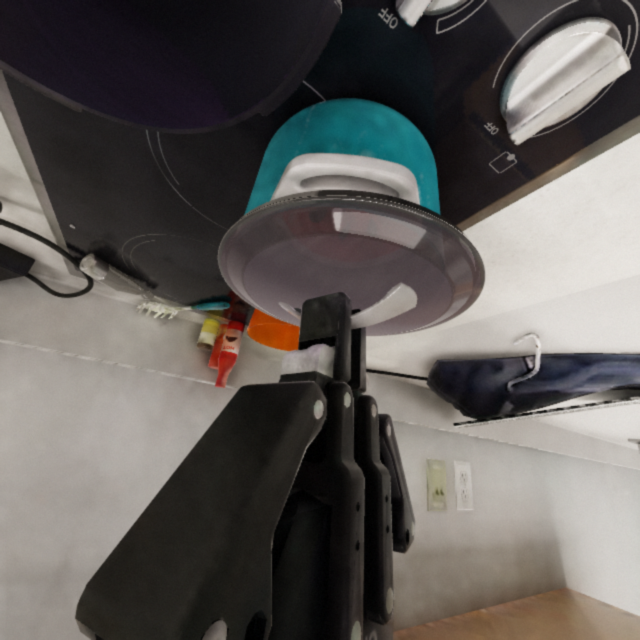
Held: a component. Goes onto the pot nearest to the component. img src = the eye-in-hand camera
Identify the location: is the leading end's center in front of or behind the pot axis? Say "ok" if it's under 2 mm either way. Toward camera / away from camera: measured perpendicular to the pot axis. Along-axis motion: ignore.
in front
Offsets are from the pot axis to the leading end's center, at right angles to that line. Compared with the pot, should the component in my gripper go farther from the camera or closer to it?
It should go farther from the camera.
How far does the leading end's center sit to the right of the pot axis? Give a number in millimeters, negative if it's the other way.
6.4
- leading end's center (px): (345, 284)
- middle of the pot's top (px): (333, 273)
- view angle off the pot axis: 58 deg
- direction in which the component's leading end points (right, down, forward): [0.13, -0.92, 0.38]
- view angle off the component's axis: 60 deg
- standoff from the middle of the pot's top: 14.8 mm
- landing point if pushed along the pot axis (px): (347, 257)
